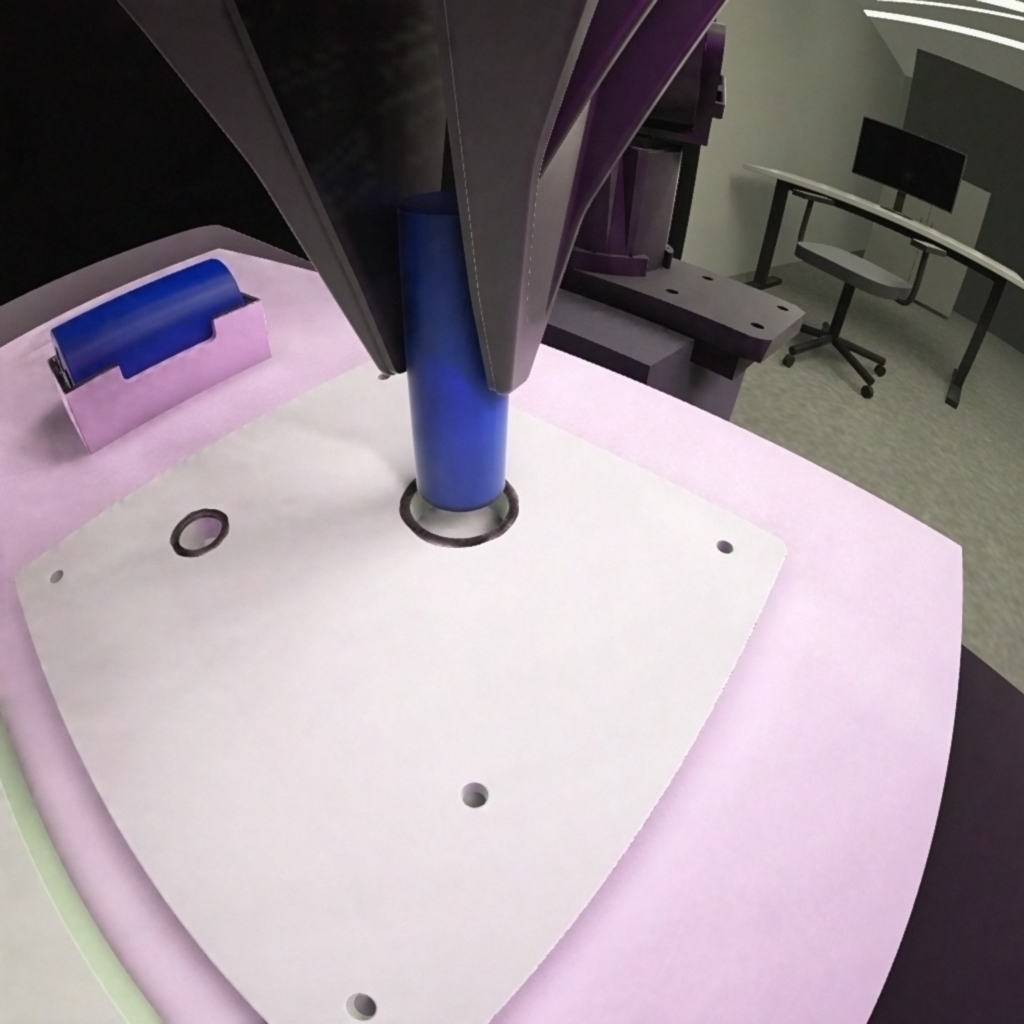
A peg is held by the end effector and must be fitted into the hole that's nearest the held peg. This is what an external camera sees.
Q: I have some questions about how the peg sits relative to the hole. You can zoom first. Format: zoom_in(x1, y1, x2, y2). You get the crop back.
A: zoom_in(190, 190, 680, 680)
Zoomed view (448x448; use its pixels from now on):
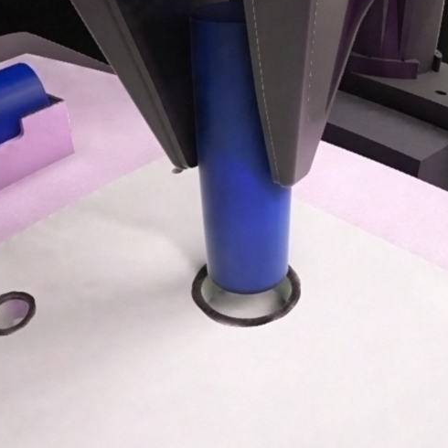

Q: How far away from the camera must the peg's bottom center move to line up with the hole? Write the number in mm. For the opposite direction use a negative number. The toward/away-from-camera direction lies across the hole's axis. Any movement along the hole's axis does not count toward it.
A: -2

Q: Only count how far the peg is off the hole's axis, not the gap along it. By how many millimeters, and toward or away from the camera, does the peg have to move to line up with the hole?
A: 2 mm toward the camera.

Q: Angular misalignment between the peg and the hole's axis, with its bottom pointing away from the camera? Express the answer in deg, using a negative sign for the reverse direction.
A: 1

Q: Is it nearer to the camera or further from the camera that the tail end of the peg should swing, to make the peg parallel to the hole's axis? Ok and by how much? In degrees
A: Further, 1°

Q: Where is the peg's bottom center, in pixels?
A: x=247, y=268

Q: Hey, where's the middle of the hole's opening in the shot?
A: x=246, y=285

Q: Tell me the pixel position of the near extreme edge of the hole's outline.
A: x=247, y=318

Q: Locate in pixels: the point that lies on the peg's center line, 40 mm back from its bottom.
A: x=244, y=71

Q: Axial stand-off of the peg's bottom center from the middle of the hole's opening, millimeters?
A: 3 mm

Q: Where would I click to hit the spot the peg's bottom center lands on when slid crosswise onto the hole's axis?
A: x=246, y=275

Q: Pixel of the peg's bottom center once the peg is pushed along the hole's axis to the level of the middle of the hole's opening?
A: x=247, y=278

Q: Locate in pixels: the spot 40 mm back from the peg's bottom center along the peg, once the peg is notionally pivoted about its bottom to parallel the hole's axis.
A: x=247, y=69
